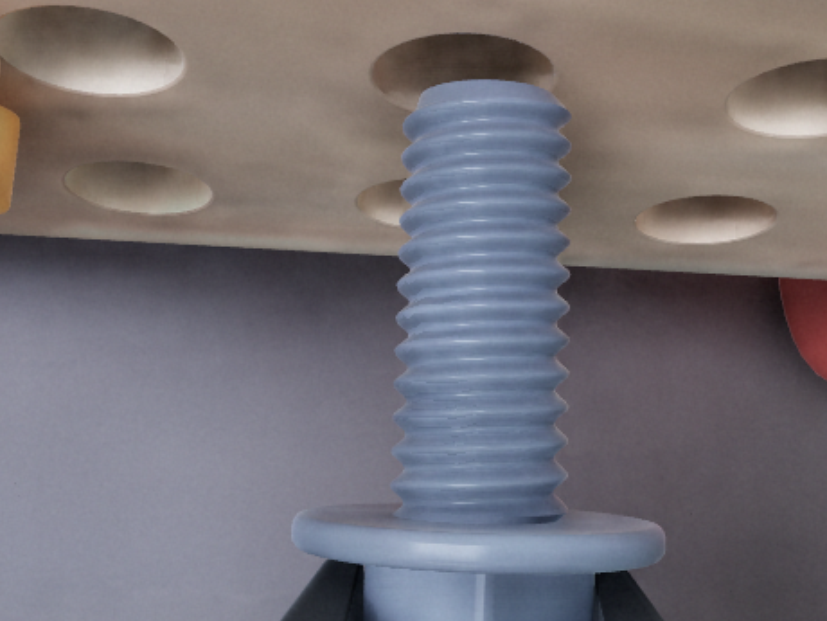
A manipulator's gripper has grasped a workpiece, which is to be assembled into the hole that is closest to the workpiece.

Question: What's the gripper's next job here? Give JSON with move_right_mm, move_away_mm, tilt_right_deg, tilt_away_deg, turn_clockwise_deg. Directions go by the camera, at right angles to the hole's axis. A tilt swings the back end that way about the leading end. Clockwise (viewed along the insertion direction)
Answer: {"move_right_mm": -2.8, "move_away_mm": 0.0, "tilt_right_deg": 1, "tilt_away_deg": -11, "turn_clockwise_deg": 0}
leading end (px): [492, 98]
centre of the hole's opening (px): [462, 77]
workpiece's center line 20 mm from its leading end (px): [487, 310]
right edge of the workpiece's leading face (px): [569, 99]
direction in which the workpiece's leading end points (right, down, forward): [0.03, -0.99, 0.15]
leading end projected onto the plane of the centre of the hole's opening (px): [492, 77]
